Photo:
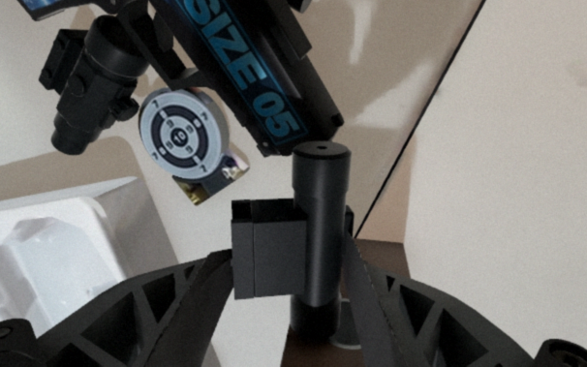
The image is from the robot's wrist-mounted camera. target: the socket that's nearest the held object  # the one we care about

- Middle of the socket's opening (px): (347, 321)
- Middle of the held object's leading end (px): (314, 323)
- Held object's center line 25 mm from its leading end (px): (317, 262)
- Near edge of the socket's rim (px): (347, 345)
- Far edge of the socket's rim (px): (347, 301)
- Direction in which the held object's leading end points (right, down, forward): [-0.01, 0.94, 0.34]
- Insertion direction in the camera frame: [-0.02, 0.93, 0.37]
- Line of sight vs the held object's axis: 48 degrees
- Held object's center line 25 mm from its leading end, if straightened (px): (317, 263)
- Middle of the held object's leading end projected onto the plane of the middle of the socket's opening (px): (314, 326)
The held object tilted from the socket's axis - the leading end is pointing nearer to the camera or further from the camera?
Nearer
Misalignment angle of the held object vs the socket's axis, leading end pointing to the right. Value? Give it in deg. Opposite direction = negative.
0
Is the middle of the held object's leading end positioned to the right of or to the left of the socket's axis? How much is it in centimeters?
1.15 cm left
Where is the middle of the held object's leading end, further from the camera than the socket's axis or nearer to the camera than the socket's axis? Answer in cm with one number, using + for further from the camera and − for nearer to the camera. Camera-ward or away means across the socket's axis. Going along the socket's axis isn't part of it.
-0.42
